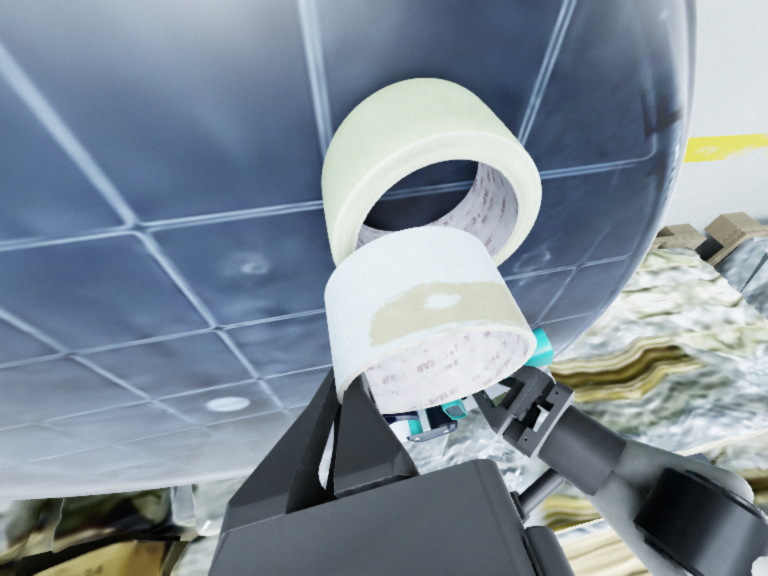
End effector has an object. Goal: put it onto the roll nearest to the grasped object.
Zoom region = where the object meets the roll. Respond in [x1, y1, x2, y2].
[230, 60, 700, 530]
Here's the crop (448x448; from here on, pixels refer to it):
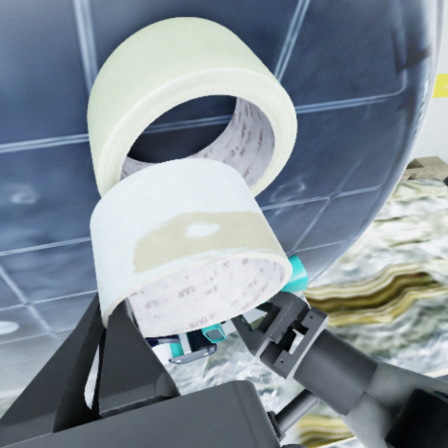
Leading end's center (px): (169, 218)
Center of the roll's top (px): (198, 170)
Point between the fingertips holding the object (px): (113, 294)
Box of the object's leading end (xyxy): [90, 157, 246, 258]
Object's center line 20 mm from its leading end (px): (180, 249)
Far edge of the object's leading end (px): (186, 251)
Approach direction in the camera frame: [-0.21, -0.78, 0.59]
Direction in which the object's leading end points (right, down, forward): [-0.21, -0.79, 0.58]
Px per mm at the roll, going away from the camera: 1.4
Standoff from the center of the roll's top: 5.1 mm
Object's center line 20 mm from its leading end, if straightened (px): (180, 249)
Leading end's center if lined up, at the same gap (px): (201, 177)
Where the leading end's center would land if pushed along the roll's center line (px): (167, 210)
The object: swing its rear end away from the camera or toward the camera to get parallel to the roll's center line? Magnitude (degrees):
1° toward
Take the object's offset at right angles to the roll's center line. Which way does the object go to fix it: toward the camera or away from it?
Toward the camera, 22.1 mm.
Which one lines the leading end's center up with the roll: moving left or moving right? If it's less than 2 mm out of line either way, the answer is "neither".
Right
